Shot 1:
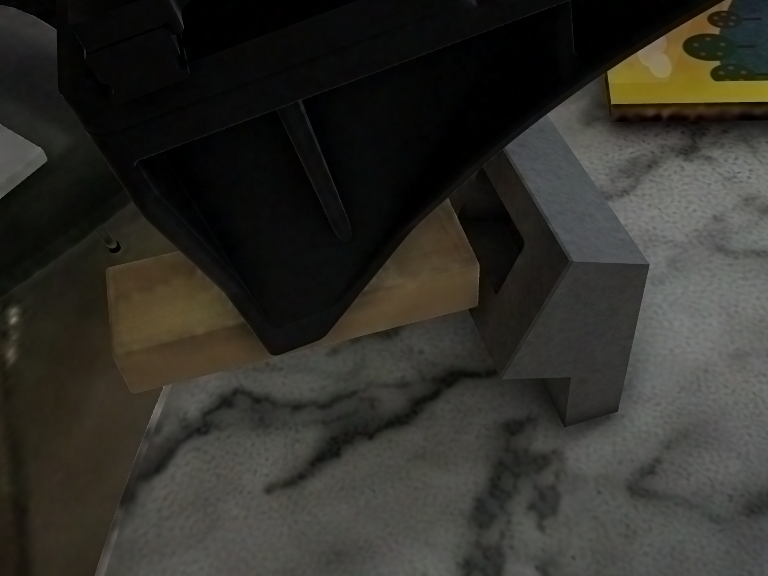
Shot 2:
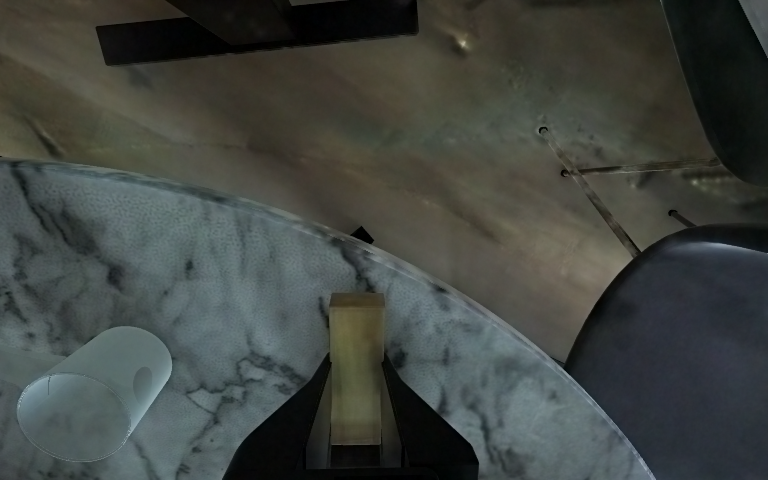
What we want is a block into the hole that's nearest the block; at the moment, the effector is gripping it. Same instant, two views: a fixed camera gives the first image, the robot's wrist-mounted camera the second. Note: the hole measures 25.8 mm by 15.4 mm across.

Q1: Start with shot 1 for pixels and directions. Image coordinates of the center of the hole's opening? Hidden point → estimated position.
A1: (488, 229)
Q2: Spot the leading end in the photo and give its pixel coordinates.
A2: (461, 246)
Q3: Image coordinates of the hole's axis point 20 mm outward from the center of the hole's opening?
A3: (405, 224)
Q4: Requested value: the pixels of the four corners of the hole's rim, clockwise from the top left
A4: (481, 164), (525, 243), (496, 296), (456, 217)
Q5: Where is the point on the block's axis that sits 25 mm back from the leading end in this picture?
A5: (351, 273)
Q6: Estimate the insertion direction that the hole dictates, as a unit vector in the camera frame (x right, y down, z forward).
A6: [0.92, 0.02, 0.40]
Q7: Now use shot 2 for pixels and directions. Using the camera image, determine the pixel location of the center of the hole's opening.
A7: (355, 450)
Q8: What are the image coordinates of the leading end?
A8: (356, 434)
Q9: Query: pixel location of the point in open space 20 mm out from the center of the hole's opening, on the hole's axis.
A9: (354, 431)
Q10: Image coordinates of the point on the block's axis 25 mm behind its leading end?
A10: (356, 393)
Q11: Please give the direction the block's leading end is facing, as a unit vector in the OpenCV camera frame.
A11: [-0.03, 0.95, 0.30]
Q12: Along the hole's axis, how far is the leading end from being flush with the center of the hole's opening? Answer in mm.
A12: 4.2 mm
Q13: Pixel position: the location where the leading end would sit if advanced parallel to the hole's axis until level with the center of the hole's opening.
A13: (356, 438)
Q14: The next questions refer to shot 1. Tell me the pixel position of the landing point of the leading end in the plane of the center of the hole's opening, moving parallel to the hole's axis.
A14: (477, 247)
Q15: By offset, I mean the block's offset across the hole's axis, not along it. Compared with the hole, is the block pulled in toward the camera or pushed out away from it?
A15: Pushed out
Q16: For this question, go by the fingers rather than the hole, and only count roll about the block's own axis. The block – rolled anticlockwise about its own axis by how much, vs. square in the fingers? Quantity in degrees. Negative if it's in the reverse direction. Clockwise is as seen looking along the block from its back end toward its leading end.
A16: -1
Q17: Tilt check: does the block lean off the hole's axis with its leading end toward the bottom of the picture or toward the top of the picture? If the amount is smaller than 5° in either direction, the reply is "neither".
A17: up
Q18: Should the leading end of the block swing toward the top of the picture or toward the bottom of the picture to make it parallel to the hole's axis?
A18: down
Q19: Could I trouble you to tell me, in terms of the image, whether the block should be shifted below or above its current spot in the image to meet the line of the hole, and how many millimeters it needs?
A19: Above, 4.1 mm
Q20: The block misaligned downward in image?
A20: Yes
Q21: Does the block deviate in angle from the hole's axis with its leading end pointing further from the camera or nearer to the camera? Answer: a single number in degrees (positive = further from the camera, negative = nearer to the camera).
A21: -15
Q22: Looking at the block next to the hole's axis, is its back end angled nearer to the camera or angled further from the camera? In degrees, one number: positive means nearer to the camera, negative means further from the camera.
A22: -15
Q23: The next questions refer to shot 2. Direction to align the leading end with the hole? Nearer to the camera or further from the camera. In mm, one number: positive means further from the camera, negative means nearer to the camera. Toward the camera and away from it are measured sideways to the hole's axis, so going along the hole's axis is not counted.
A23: -5.8
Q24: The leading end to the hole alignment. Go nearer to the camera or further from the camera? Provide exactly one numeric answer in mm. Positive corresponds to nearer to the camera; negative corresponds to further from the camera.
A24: +5.8
